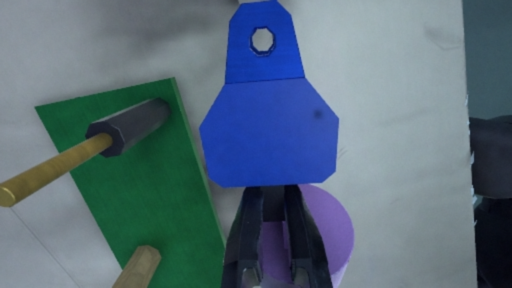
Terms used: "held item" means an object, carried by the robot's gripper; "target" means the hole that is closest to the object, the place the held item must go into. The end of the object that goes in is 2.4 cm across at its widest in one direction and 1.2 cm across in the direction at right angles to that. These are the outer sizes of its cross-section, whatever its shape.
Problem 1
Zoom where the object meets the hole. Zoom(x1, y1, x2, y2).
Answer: zoom(130, 58, 360, 288)
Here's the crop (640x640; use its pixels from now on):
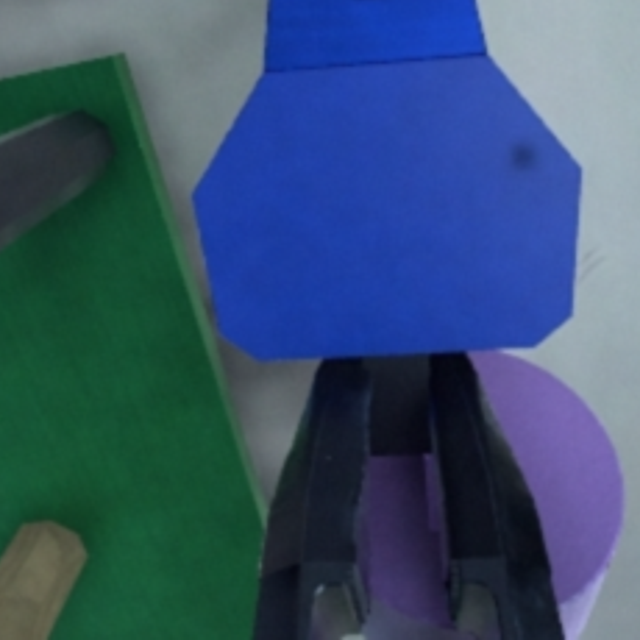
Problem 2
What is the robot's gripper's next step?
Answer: Tilt the object's tail end 16° toward the camera, pivoting on its leading end. Shift the object 12.7 mm right and 6.8 mm toward the camera. Then slide it straight in.
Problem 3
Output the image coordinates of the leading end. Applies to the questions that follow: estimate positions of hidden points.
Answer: (400, 414)
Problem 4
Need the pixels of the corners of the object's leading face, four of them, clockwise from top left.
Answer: (371, 379), (425, 377), (433, 455), (370, 457)
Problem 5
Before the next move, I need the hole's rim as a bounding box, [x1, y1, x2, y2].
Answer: [420, 404, 512, 530]
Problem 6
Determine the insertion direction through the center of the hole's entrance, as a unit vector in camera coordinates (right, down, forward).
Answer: [0.09, 0.75, 0.66]
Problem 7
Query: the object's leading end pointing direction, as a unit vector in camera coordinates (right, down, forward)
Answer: [0.09, 0.90, 0.43]
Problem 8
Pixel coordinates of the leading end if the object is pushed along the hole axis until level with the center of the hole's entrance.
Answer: (401, 432)
